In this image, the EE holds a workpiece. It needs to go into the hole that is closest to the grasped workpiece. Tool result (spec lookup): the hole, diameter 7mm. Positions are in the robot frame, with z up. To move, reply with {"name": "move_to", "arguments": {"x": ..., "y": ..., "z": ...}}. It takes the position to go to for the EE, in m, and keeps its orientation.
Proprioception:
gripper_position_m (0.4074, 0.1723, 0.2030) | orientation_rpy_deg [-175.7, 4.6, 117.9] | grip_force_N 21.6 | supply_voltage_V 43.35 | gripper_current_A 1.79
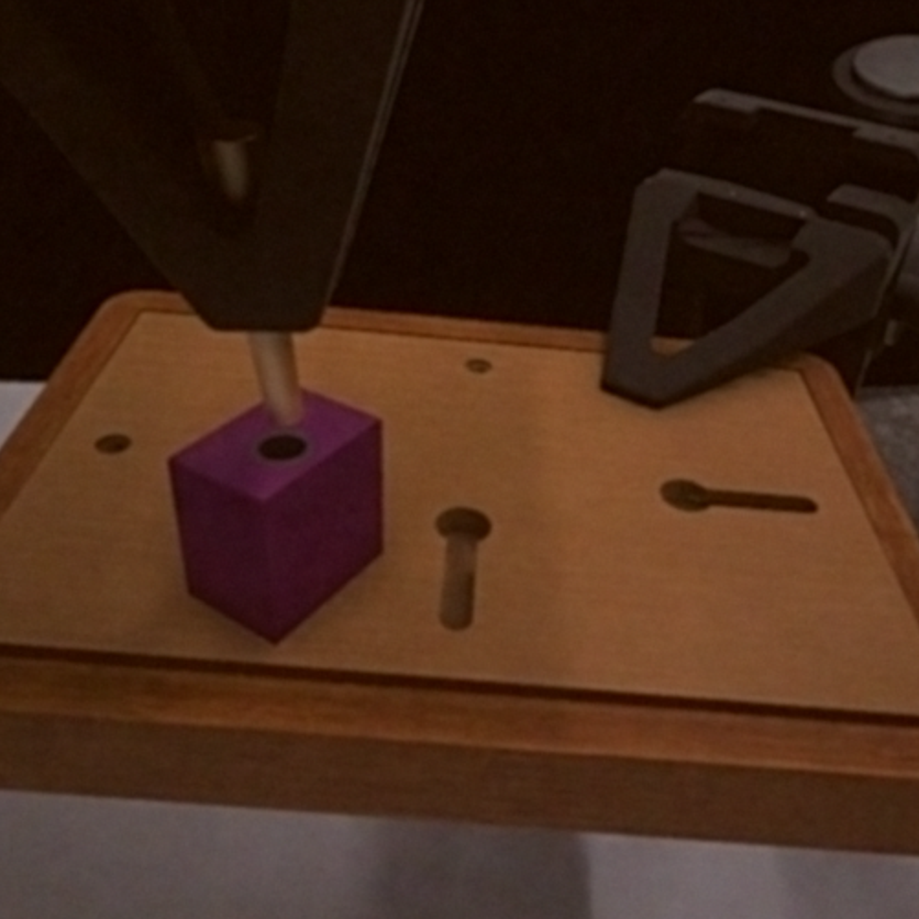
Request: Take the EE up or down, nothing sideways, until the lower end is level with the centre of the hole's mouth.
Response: {"name": "move_to", "arguments": {"x": 0.4074, "y": 0.1723, "z": 0.1975}}
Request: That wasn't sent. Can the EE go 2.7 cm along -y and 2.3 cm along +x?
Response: {"name": "move_to", "arguments": {"x": 0.4304, "y": 0.1453, "z": 0.2030}}
